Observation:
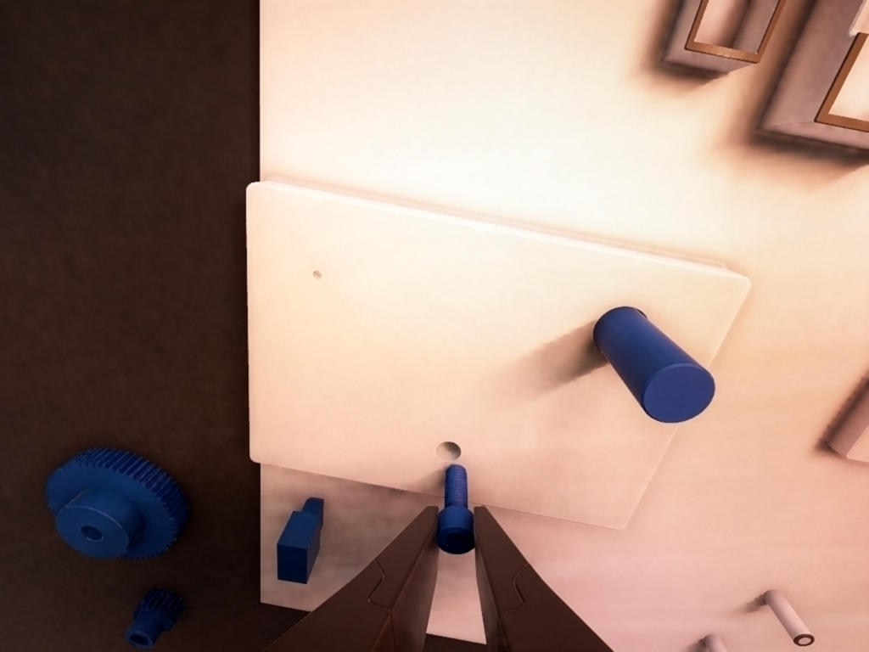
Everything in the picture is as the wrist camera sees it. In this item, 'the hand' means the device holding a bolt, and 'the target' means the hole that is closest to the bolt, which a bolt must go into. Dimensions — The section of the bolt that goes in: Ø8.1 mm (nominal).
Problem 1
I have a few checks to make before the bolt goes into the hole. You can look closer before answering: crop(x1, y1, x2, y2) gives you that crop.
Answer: crop(390, 390, 540, 540)
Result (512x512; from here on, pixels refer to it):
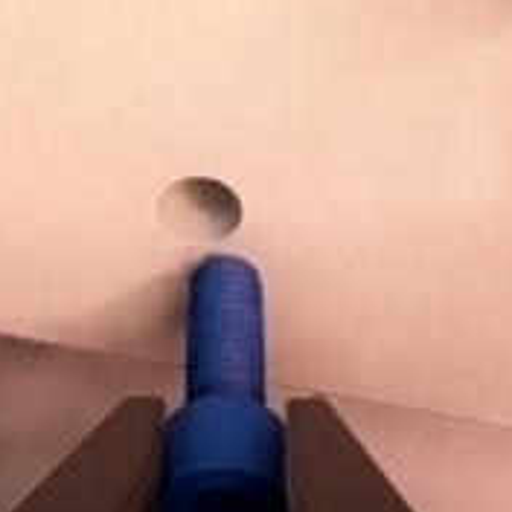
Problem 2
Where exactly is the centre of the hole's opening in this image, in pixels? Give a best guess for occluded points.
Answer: (199, 211)
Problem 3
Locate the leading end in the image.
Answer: (225, 283)
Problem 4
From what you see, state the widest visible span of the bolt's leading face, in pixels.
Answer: 74 px
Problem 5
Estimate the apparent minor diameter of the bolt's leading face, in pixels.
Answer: 56 px
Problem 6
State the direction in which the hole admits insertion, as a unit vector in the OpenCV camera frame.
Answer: [0.07, -0.39, 0.92]
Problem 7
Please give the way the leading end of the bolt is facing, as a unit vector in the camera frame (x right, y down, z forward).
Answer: [0.05, -0.40, 0.91]
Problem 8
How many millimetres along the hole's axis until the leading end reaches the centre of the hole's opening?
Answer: 1.3 mm
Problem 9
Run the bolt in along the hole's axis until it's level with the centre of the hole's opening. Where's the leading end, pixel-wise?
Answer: (225, 274)
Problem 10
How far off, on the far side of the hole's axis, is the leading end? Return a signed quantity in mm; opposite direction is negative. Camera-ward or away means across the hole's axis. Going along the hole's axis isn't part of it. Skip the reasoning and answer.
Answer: 8.5
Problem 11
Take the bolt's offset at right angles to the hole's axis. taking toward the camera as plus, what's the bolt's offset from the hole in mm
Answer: -8.5 mm
